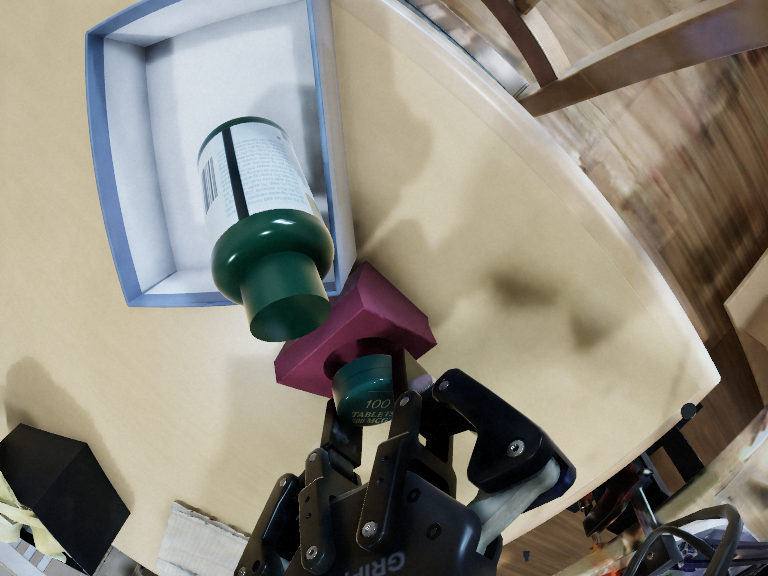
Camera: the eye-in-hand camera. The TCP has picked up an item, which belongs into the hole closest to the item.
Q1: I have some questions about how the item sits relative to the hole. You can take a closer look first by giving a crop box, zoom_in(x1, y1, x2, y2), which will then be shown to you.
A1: zoom_in(300, 310, 430, 440)
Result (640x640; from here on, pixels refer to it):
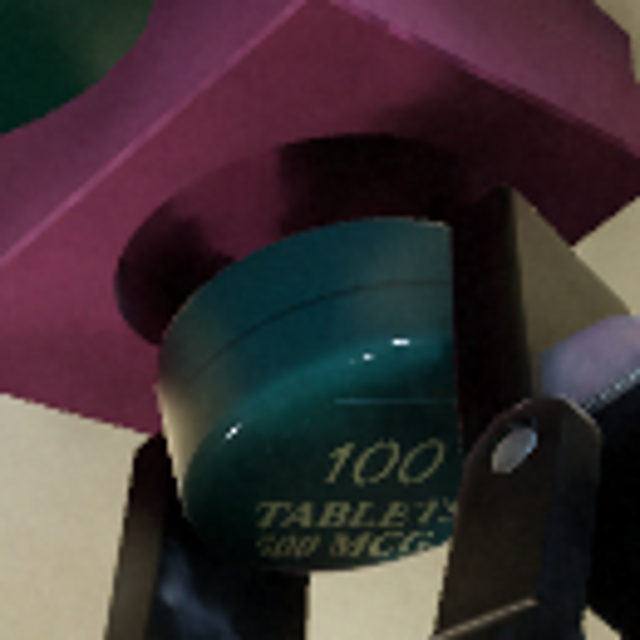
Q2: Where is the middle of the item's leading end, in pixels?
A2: (336,339)
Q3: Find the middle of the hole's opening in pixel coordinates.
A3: (305,258)
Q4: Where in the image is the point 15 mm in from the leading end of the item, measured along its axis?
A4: (374,453)
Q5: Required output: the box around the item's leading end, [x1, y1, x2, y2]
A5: [152, 213, 514, 449]
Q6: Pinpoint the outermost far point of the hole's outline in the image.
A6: (333,351)
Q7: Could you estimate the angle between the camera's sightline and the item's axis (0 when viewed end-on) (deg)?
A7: 54°
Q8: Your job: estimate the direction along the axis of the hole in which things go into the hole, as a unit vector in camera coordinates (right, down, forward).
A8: [-0.27, -0.68, 0.68]
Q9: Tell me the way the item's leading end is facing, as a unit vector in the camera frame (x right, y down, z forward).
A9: [-0.28, -0.62, 0.74]
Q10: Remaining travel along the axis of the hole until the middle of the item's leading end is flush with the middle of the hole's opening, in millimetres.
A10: 11.2 mm
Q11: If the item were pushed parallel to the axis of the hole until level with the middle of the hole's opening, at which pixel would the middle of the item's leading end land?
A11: (311,255)
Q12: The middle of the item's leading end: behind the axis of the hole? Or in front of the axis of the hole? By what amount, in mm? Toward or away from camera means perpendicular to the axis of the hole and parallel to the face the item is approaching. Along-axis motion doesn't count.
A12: In front, 0.3 mm
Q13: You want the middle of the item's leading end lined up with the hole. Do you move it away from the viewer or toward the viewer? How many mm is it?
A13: Away, 0.3 mm
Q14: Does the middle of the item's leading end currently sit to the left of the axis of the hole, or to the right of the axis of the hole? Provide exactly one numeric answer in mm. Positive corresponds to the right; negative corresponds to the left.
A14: 0.7
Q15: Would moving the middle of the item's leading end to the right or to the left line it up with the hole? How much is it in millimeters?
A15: Left, 0.7 mm
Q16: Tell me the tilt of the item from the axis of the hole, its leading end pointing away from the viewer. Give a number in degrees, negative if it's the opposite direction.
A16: 5
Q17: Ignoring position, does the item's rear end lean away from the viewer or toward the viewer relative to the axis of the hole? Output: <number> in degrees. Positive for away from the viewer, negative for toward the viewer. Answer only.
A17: -5
